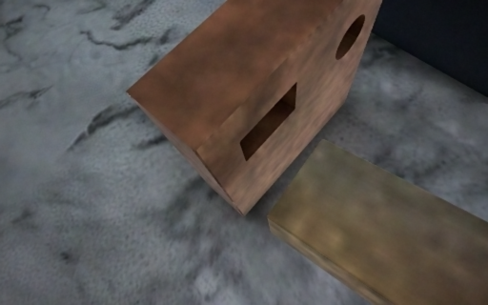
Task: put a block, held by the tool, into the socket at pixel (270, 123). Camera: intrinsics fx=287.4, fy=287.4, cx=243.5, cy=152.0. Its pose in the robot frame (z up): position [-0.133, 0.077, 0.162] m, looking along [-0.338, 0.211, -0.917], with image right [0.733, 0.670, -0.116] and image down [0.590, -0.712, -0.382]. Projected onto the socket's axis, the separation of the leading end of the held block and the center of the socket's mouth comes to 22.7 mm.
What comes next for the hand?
Tilt the block's rear end 7.5° toward the bottom of the picture and 3.3° to the far side, pivoting on its leading end. Roll it 5.3° counterclockwise, as seen from its rear end. Move the block 10.4 mm toward the top of the picture and 18.6 mm to the far side. Then slide it straight in.

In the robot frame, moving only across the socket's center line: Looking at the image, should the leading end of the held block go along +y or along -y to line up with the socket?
+y

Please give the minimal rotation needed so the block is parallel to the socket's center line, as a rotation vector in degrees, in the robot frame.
[0, 5, -6]

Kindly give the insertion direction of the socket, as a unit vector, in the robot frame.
[-1.00, 0.00, 0.00]

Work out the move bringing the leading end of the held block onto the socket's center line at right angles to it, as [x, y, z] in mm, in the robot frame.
[0.0, 15.6, -14.5]

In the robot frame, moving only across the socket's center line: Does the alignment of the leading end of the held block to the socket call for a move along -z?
yes

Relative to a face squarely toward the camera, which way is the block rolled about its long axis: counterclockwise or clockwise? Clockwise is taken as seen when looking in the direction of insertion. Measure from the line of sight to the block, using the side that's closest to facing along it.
clockwise
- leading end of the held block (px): x=295, y=186
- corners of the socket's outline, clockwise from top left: x=297, y=81, x=295, y=109, x=246, y=162, x=239, y=142
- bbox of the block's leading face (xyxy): [265, 137, 322, 232]
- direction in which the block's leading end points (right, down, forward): [-0.79, -0.47, 0.40]
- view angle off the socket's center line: 70.9°
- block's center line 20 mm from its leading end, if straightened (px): x=361, y=238
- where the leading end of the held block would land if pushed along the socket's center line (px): x=233, y=137
